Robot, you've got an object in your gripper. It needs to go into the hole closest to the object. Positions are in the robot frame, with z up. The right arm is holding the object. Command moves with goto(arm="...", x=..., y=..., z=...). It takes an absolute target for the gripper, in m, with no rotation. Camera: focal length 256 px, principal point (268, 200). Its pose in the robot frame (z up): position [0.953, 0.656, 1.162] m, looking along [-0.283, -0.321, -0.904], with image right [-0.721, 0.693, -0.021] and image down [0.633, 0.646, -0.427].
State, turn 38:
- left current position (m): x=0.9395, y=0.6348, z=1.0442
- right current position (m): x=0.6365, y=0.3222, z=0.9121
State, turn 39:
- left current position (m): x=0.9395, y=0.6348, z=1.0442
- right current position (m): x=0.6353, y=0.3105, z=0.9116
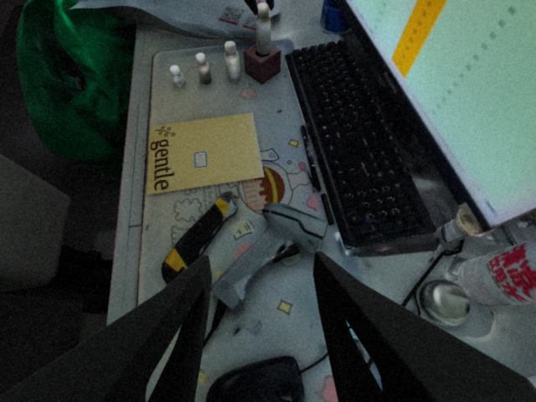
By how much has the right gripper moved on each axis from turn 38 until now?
x=-0.0012, y=-0.0117, z=-0.0005
